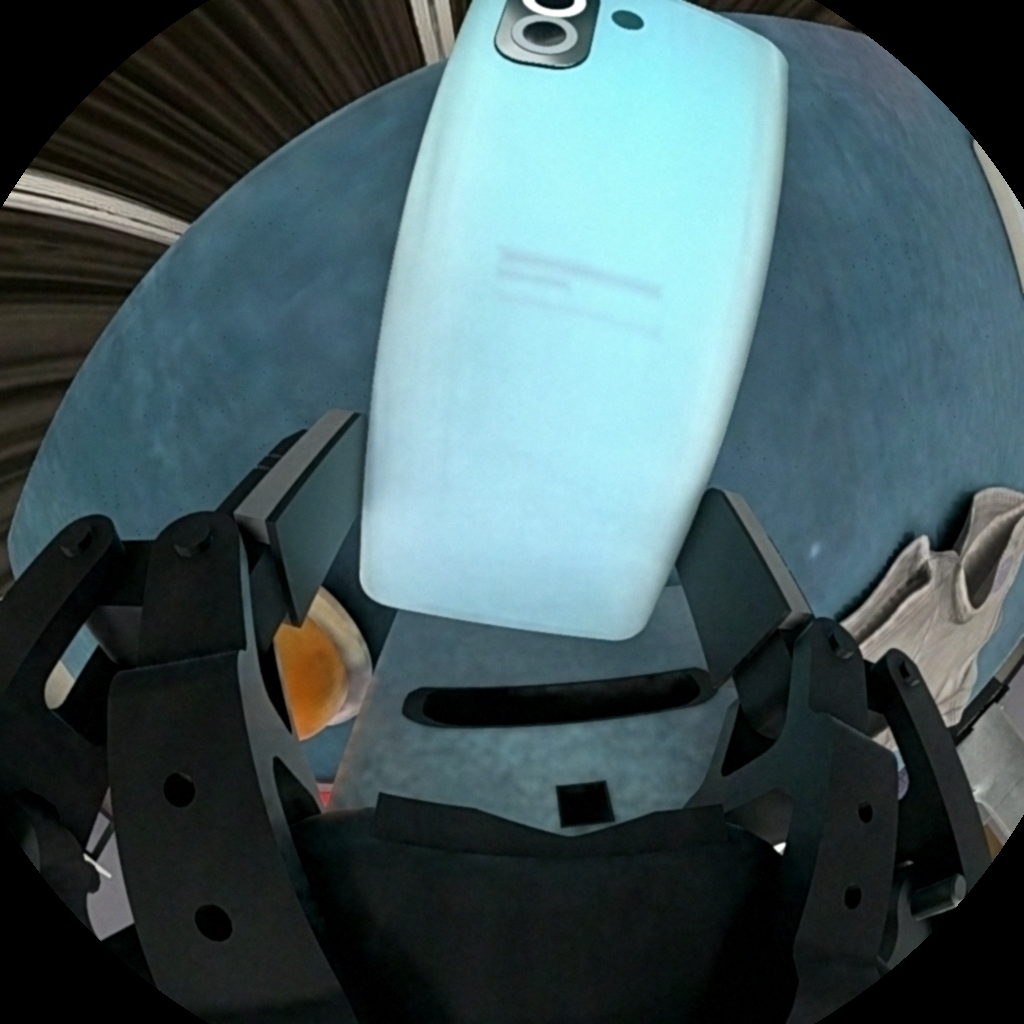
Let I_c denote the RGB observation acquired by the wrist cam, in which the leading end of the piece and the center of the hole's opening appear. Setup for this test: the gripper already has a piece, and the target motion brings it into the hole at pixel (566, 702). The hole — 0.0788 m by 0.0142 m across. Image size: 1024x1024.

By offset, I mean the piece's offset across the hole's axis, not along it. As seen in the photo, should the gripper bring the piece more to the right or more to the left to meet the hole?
It should bring it more to the right.

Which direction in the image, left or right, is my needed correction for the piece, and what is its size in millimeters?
Right, 16.0 mm

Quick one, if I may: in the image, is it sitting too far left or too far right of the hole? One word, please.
left

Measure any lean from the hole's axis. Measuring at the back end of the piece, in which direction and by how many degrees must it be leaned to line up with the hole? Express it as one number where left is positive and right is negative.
+13°

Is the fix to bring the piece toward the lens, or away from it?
Toward the lens, 3.8 mm.

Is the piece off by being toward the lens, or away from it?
Away from the lens, 3.8 mm.

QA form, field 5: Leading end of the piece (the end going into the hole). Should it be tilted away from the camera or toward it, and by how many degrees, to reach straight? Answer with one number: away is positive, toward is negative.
-5°

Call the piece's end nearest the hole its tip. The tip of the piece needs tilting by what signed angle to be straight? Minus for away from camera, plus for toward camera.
+5°
